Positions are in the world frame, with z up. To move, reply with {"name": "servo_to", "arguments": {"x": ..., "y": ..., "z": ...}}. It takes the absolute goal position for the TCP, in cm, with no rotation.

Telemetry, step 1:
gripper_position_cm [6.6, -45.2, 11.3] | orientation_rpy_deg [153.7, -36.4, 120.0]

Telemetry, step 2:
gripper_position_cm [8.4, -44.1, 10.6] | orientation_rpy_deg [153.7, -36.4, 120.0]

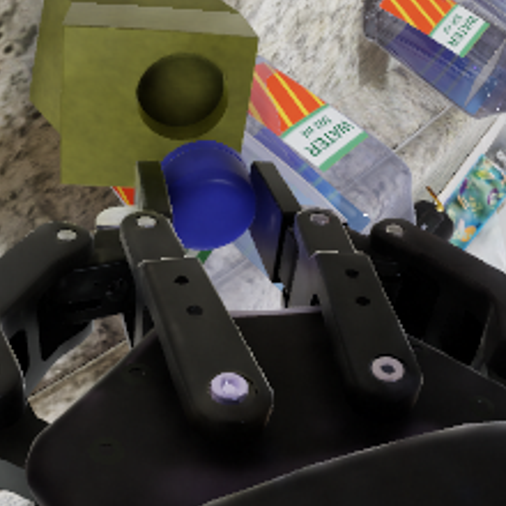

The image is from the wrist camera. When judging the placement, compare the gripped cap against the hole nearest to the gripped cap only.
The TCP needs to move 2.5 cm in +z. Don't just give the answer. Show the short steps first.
Now at [8.4, -44.1, 10.6]
Move by [0.0, 0.0, 2.5]
x: 8.4 + 0.0 = 8.4
y: -44.1 + 0.0 = -44.1
z: 10.6 + 2.5 = 13.1
=> {"name": "servo_to", "arguments": {"x": 8.4, "y": -44.1, "z": 13.1}}
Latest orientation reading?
[153.7, -36.4, 120.0]
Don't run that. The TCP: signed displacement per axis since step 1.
[1.8, 1.1, -0.7]
